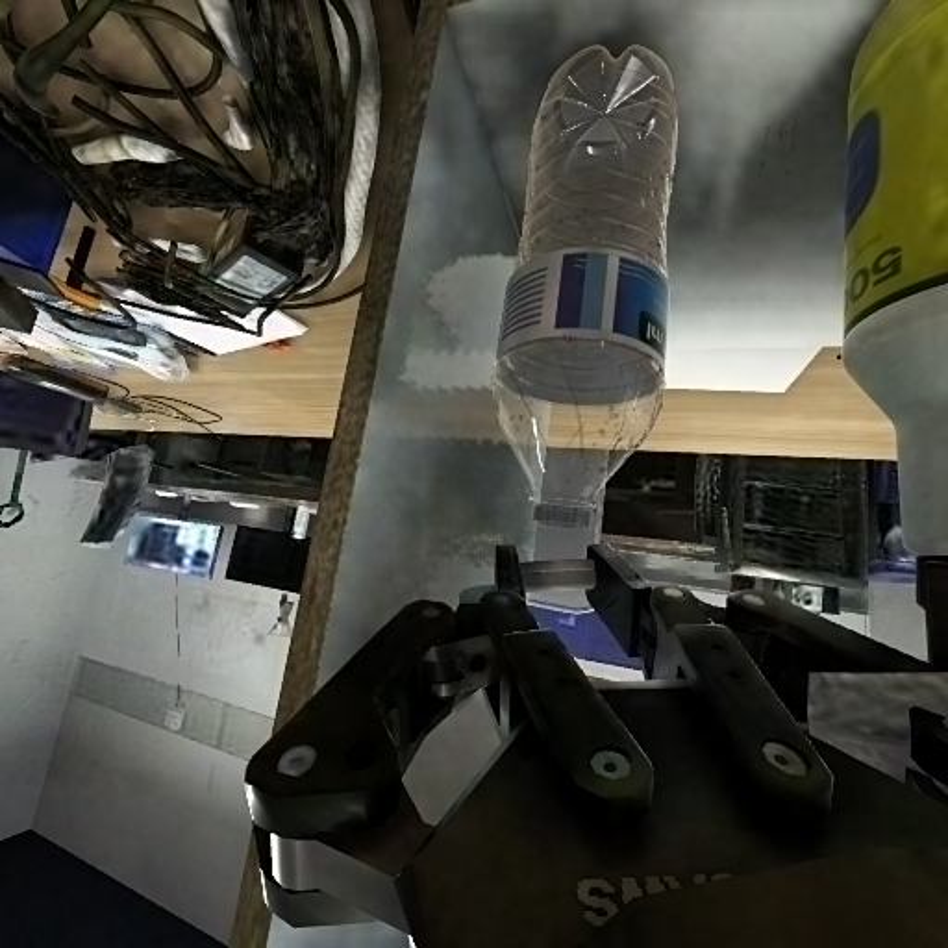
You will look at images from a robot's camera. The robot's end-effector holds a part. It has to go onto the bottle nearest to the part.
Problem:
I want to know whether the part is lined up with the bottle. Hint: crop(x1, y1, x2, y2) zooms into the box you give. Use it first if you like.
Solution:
crop(460, 440, 650, 630)
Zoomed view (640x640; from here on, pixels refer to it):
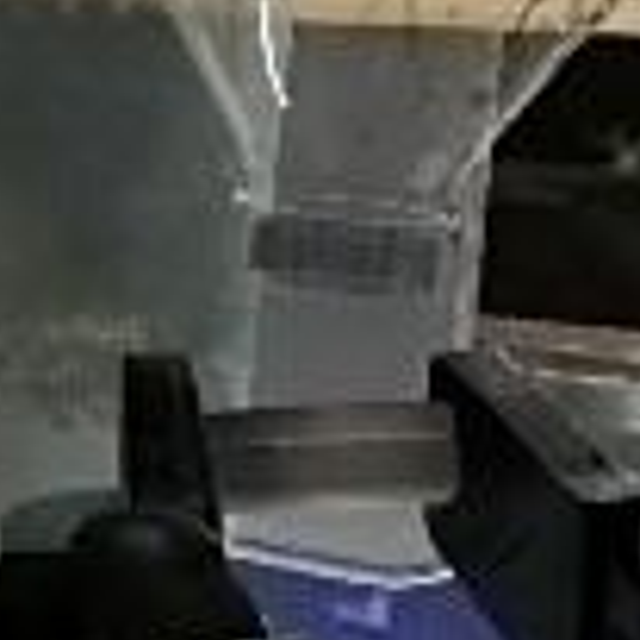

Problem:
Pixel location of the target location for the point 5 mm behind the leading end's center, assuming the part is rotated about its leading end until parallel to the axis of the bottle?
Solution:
[314, 459]

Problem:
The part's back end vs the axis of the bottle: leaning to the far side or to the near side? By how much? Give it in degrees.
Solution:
Near side, 0.9°

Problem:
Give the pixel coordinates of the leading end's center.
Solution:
[320, 410]

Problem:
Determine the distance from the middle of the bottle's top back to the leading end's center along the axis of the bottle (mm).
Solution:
14.2 mm

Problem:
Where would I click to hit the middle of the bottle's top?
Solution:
[337, 284]

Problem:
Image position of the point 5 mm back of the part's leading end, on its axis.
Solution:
[324, 460]

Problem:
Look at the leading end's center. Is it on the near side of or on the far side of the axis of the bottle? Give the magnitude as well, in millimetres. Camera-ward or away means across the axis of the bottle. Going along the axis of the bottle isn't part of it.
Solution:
Hard to tell from this view: probably between 27.0 mm to the near side and 2.0 mm to the far side. A closer look or another angle would help.

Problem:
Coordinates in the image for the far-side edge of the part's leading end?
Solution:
[320, 415]

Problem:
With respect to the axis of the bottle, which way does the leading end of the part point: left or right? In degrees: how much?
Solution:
Left, 11.0°

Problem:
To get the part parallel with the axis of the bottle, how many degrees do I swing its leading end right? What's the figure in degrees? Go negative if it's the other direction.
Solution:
11.0

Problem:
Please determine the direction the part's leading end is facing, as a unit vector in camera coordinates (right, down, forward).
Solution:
[-0.05, -0.97, 0.23]
